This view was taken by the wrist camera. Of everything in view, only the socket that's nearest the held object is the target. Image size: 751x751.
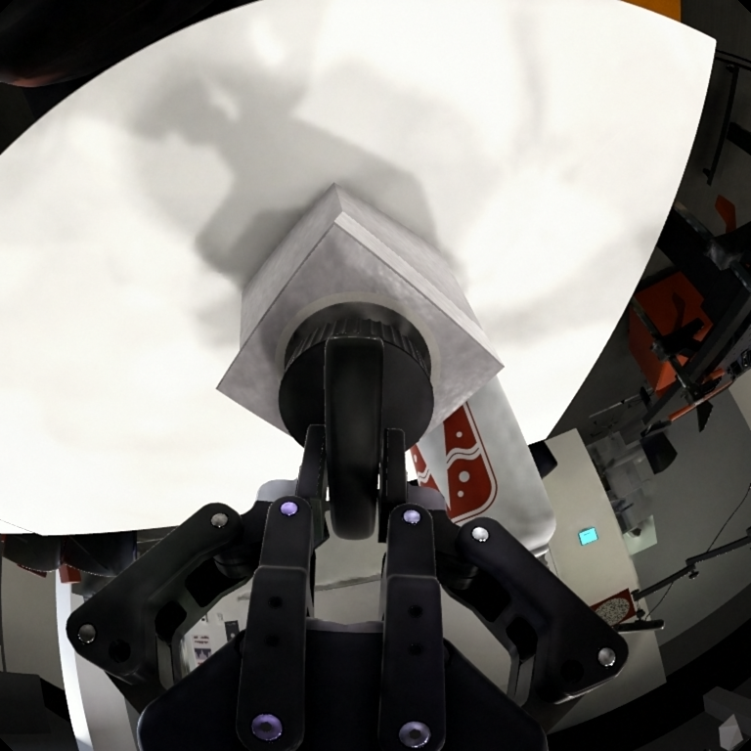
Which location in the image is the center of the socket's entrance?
x=357, y=371
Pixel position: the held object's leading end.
x=356, y=383
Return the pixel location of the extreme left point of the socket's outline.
x=284, y=366
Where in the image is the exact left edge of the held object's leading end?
x=287, y=378
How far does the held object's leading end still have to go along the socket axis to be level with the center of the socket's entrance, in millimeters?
2.5 mm
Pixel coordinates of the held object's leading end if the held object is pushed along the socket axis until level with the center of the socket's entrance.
x=357, y=380
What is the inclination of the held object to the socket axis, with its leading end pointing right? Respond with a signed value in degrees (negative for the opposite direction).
-1
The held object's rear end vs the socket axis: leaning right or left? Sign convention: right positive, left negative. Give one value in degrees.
1
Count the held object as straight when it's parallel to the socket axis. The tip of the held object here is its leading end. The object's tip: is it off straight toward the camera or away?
Away, by 3°.
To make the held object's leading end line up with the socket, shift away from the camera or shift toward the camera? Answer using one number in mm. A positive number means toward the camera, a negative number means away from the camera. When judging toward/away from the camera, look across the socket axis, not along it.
5.0
